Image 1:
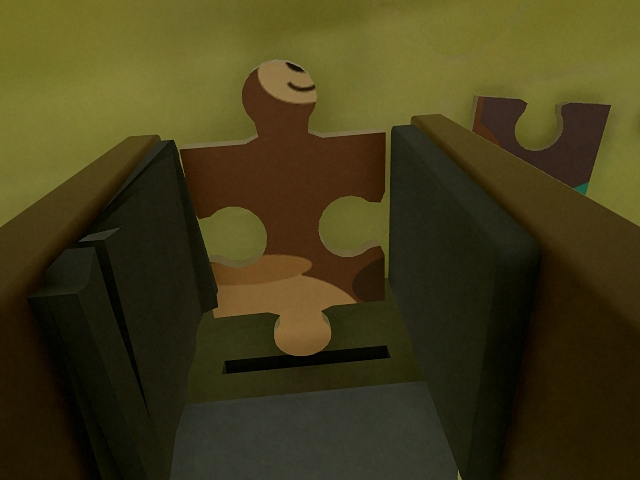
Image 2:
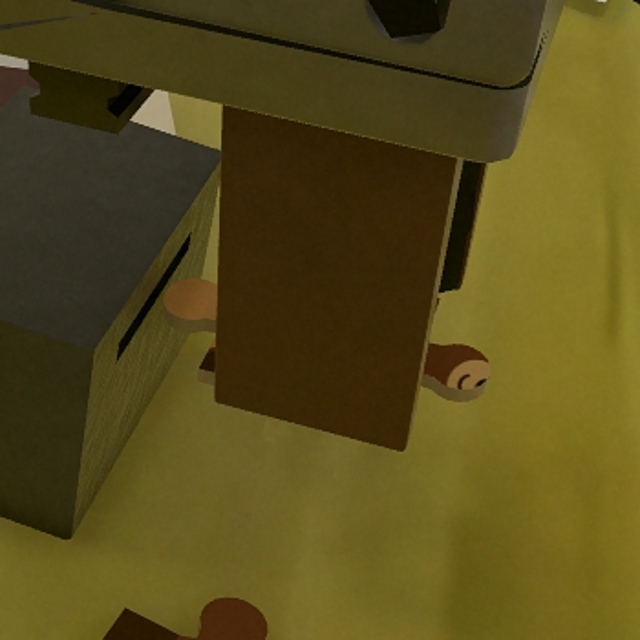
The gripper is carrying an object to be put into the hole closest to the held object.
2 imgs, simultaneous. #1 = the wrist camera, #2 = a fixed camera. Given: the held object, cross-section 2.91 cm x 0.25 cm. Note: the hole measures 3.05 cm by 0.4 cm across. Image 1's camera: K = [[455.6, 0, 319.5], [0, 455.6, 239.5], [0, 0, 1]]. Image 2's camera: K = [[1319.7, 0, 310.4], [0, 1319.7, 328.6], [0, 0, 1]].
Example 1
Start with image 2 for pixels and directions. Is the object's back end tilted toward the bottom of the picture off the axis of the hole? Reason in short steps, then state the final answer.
Leading end at (165, 297)
50 mm back along its center line: (488, 380)
If it were straight, that would be at (480, 405)
The difference has a component of 26.2 px toward the top of the picture
At about 6.82 px/mm, that's 26.2 / 6.82 = 3.8 mm
Its back end leans asin(3.8 / 50) = 4° that way, so its leading end points toward the bottom of the picture
So: No
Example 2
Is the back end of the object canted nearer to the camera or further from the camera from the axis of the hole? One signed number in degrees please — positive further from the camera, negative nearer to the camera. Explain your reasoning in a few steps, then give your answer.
If it were straight, the object would be seen about 79° from end-on
It's seen about 75° from end-on
Its back end leans 79 - 75 = 4° nearer to the camera, so its leading end points further from the camera
So: -4
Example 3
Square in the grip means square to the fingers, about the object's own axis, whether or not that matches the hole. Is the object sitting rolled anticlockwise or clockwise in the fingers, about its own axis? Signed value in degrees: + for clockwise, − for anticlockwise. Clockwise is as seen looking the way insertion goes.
-1
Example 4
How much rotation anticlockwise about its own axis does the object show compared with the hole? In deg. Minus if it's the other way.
+1
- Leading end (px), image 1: (304, 351)
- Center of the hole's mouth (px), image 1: (306, 359)
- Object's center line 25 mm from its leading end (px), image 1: (292, 229)
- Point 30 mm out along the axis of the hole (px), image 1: (290, 203)
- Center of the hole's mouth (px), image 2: (155, 293)
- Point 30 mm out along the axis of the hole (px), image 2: (343, 357)
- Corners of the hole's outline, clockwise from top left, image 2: (191, 230), (188, 249), (115, 363), (118, 343)
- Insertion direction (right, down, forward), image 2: [-0.94, -0.32, 0.09]
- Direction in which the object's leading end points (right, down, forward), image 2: [-0.96, -0.24, 0.16]
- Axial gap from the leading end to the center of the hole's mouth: 1.5 mm
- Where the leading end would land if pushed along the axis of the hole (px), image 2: (156, 294)
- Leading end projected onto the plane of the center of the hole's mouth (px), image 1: (305, 358)
